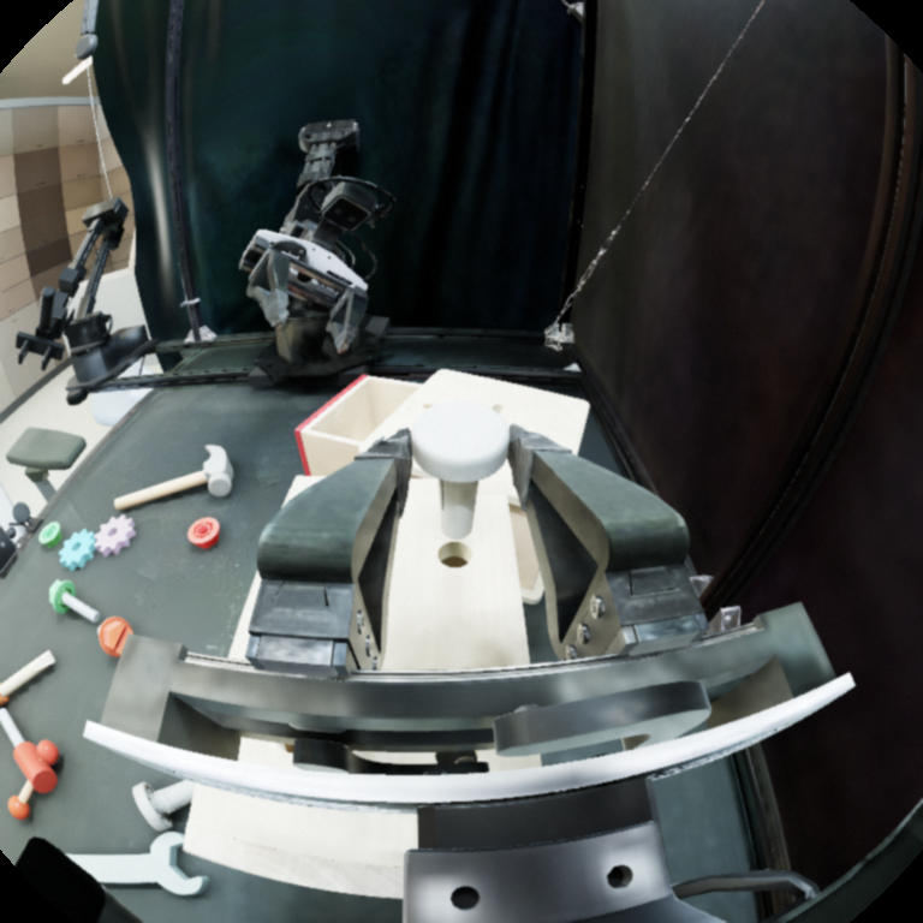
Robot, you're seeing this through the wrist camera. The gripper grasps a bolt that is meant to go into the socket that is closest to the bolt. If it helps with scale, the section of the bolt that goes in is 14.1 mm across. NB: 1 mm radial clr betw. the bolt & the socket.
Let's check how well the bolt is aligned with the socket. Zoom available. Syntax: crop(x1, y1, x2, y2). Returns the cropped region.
crop(370, 420, 580, 630)
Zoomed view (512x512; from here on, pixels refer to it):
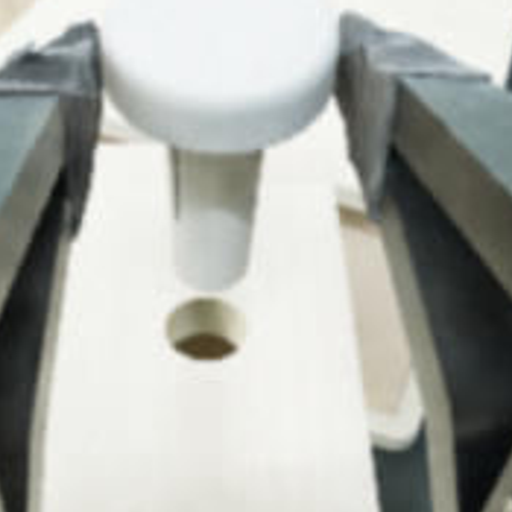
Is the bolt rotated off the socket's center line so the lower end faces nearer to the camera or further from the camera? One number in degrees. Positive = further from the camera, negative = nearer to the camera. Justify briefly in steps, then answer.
Lower end at [210, 262]
50 mm back along its center line: [219, 49]
If it were straight, that would be at [220, 27]
The difference has a component of 20.1 px nearer to the camera
At about 3.86 px/mm, that's 20.1 / 3.86 = 5.2 mm
Its top leans asin(5.2 / 50) = 6° that way, so its lower end points further from the camera
Final answer: 6
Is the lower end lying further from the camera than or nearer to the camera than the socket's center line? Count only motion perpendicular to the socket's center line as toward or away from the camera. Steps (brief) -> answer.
Lower end at [210, 262], socket at [206, 328]
Gap along the axis ≈ 23.5 mm
Pushed straight in, it lands at [206, 344]
Its miss has a component of 15.6 px nearer to the camera
Scale that way ≈ 3.92 px/mm
Offset = 15.6 / 3.92 = 4.0 mm
Final answer: Nearer
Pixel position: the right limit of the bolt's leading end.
[248, 263]
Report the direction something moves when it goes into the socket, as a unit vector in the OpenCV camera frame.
[-0.04, 0.79, 0.61]
